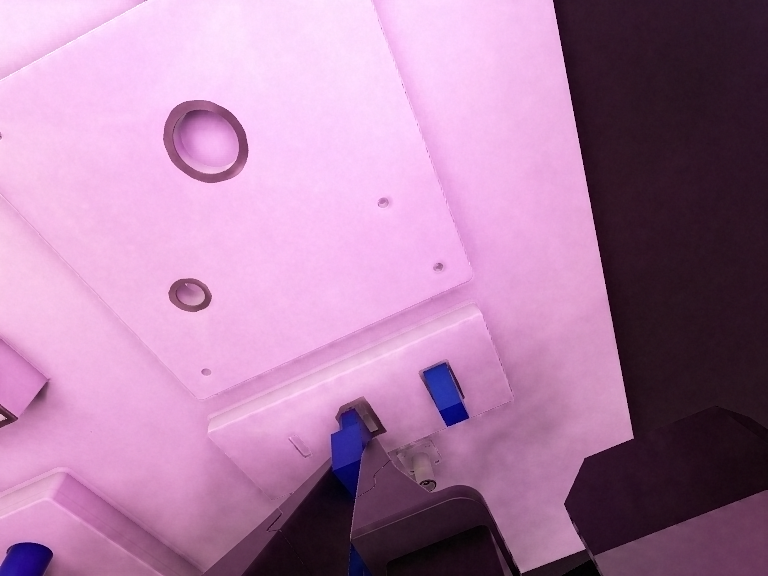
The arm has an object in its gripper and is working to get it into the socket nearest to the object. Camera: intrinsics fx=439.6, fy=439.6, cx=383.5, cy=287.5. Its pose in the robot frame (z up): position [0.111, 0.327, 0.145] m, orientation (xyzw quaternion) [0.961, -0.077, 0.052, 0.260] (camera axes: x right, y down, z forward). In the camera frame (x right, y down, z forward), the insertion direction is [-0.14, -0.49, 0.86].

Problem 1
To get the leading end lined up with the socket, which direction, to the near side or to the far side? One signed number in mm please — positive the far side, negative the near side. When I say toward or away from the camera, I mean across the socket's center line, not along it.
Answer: -0.5
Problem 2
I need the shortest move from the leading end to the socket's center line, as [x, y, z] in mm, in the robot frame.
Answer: [2.2, 0.4, 0.0]
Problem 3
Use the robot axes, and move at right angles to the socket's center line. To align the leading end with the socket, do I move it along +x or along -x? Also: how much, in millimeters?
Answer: +x, 2.2 mm
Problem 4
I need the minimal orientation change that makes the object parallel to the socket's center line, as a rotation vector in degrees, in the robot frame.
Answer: [0, 0, 0]
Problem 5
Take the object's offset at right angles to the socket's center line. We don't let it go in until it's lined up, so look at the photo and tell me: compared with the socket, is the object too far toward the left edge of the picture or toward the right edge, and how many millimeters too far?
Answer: Toward the left edge, 2.2 mm
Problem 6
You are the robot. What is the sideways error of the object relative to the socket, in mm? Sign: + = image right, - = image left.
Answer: -2.2 mm
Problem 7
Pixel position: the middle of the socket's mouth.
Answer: [359, 421]
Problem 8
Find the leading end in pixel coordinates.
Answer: [354, 424]
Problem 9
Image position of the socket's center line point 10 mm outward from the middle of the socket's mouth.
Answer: [361, 440]
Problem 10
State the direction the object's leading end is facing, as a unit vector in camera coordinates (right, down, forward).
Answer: [-0.14, -0.49, 0.86]
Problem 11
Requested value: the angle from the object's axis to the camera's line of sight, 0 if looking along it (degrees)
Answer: 46.8°
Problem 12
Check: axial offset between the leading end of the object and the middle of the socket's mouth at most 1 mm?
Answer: yes
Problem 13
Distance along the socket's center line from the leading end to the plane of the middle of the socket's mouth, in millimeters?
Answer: 0.7 mm
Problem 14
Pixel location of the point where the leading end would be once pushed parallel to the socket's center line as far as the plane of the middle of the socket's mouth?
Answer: [354, 423]
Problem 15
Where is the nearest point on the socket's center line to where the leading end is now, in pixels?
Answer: [359, 422]
